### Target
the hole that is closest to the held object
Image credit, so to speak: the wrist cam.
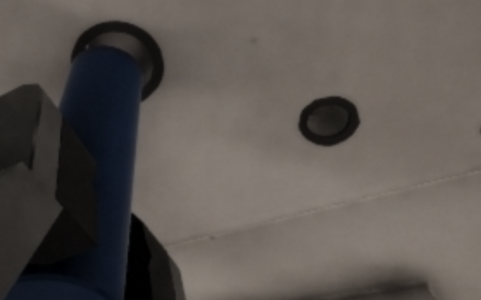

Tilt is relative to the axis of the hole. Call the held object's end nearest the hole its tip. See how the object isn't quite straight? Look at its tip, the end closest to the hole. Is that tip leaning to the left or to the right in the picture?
Left

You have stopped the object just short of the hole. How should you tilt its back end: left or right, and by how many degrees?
Left, 5.6°

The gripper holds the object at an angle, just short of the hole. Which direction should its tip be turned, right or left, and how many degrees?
Right, 5.6 degrees

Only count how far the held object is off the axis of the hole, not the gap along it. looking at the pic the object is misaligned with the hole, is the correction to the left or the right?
to the right

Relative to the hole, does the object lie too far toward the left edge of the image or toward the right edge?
It lies too far toward the left edge.

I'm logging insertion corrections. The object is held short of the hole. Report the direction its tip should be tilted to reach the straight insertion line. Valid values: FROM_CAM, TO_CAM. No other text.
FROM_CAM

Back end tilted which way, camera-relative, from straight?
Away from the camera.
